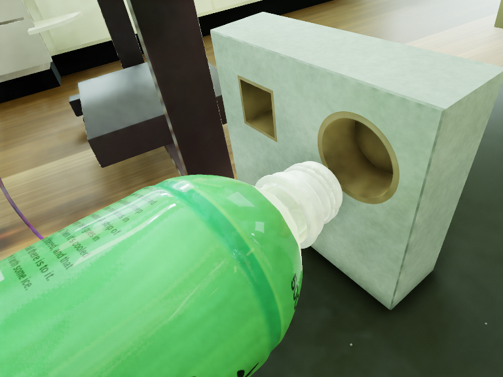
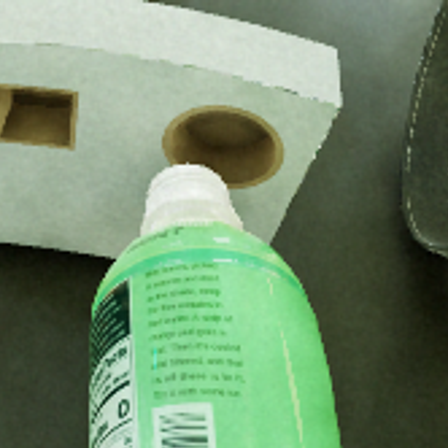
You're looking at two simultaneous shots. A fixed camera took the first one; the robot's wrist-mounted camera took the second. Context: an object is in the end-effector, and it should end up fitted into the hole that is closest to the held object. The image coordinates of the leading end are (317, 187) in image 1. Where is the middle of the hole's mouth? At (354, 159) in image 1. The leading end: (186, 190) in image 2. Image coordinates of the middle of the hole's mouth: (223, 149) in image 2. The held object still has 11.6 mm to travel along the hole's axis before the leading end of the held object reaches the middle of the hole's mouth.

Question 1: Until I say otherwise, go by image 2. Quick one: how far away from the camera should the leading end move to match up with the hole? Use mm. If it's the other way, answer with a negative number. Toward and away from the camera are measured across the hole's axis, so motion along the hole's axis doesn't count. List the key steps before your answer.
Image 2: leading end at (186, 190), hole at (223, 149)
Image 1: leading end at (317, 187), hole at (354, 159)
Let g be the gap along the axis, d the offset away from image 2's camera, and s the offset to the right in image 2
s ≈ -10.2 mm
In image 2 it looks 16.5 mm out along the axis: 0.67 g + 0.74 d + 0.02 s = 16.5
In image 1 it looks 1.6 mm across the axis (down is positive): 0.72 d + 0.69 s = 1.6
Solving: g = 11.7 mm, d = 12.0 mm
Answer: -12.0
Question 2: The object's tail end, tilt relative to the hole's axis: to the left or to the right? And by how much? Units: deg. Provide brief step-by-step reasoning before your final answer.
Leading end at (186, 190)
50 mm back along its center line: (197, 295)
If it were straight, that would be at (170, 302)
The difference has a component of 26.4 px to the right
At about 3.34 px/mm, that's 26.4 / 3.34 = 7.9 mm
Its tail end leans asin(7.9 / 50) = 9° that way, so its leading end points to the left
Answer: Right, 9°
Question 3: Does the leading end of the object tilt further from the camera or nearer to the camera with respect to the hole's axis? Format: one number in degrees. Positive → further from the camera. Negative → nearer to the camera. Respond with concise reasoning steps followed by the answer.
If it were straight, the object would be seen about 46° from end-on
It's seen about 41° from end-on
Its tail end leans 46 - 41 = 5° nearer to the camera, so its leading end points further from the camera
Answer: 5
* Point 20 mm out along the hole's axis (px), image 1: (318, 182)
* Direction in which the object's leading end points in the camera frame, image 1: [0.70, -0.44, 0.56]
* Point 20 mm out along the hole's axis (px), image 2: (218, 188)
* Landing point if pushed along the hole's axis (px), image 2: (190, 168)
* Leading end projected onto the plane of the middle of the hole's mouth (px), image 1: (336, 175)
